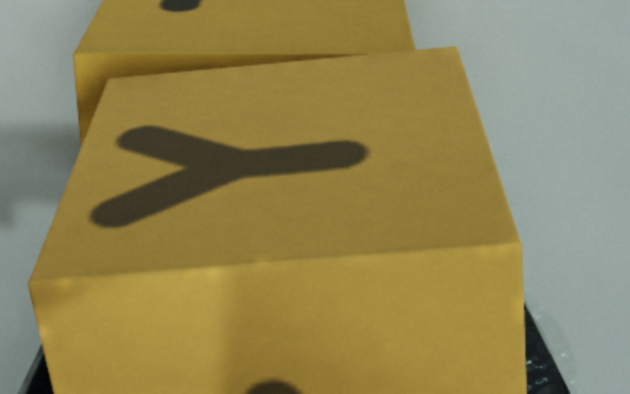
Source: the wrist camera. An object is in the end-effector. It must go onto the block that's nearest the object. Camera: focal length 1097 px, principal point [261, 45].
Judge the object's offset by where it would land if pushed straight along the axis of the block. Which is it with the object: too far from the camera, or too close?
Too close to the camera, 1 mm.

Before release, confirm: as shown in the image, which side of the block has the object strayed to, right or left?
Right

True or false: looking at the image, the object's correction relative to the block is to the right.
False

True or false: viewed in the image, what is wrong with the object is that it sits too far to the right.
True

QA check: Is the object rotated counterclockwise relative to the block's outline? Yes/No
Yes

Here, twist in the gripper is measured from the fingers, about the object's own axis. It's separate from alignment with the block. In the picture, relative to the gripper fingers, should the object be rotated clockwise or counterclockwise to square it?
It should be rotated clockwise.
